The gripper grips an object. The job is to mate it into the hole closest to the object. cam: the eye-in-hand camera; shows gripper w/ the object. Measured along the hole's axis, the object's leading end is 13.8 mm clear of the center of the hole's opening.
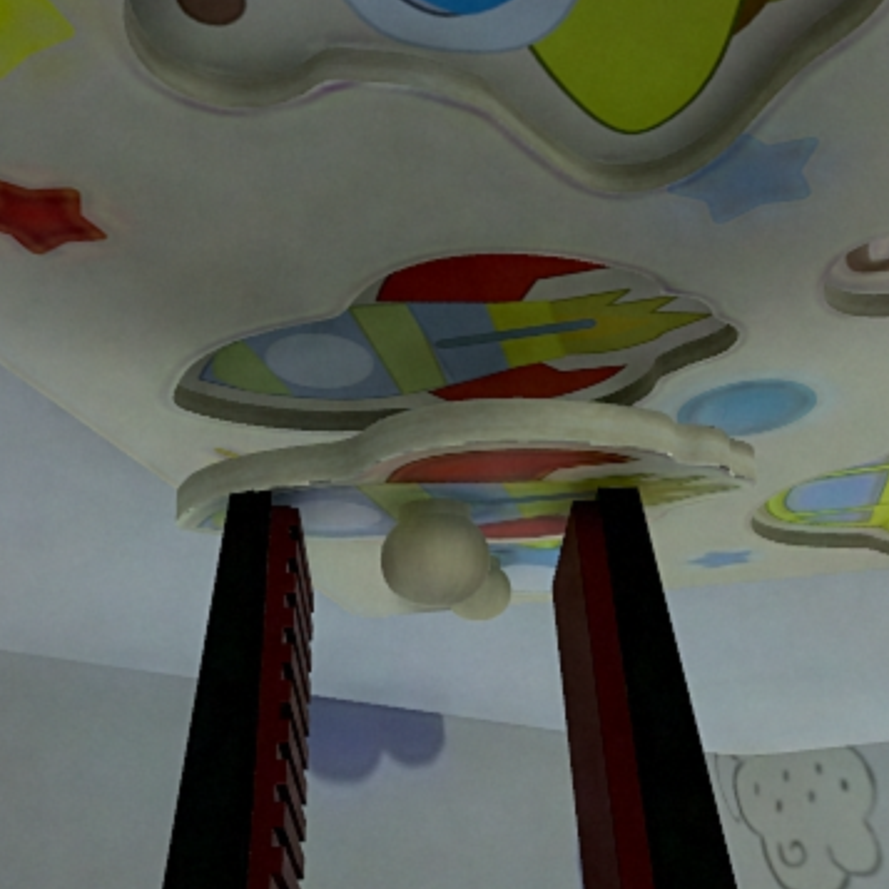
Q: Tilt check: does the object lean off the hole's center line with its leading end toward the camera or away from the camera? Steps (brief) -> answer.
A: If it were straight, the object would be seen about 68° from end-on
It's seen about 73° from end-on
Its back end leans 73 - 68 = 5° away from the camera, so its leading end points toward the camera
Final answer: Toward
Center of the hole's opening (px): (449, 367)
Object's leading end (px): (458, 468)
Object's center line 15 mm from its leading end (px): (462, 591)
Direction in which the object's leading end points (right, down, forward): [-0.03, -0.97, 0.26]
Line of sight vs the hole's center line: 63°
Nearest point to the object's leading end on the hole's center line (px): (453, 468)
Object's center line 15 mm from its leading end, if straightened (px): (463, 588)
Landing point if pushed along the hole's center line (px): (454, 367)
